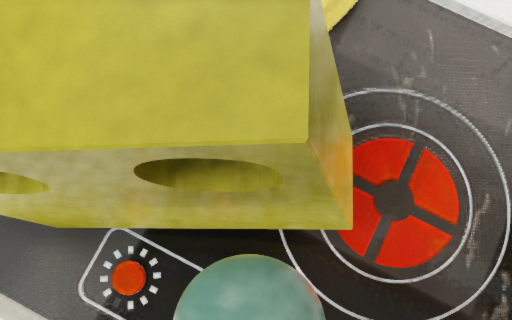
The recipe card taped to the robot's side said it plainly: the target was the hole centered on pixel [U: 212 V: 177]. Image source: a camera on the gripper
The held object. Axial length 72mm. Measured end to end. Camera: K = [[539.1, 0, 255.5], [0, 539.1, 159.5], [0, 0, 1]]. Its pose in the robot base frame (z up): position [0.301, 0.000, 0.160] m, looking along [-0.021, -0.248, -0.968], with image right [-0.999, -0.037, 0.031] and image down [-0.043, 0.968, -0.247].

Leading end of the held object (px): [252, 254]
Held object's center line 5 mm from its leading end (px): [251, 287]
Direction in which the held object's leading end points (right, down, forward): [0.03, -0.97, 0.23]
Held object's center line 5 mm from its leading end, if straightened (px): [251, 287]
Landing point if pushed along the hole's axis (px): [256, 154]
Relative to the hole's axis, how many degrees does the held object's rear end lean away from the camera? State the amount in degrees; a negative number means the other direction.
1
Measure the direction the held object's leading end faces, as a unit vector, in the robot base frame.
[0.00, -1.00, 0.02]
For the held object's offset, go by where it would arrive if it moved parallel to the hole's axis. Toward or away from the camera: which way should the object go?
Away from the camera
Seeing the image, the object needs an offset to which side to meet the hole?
The left
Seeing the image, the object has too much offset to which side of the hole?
The right
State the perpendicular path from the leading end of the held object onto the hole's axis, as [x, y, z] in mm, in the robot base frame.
[8.0, 0.0, -18.8]
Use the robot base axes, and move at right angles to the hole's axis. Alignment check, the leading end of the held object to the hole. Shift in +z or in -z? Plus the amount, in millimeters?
18.8 mm -z
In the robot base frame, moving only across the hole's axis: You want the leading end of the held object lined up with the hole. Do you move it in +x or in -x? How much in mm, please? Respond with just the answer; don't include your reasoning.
8.0 mm +x
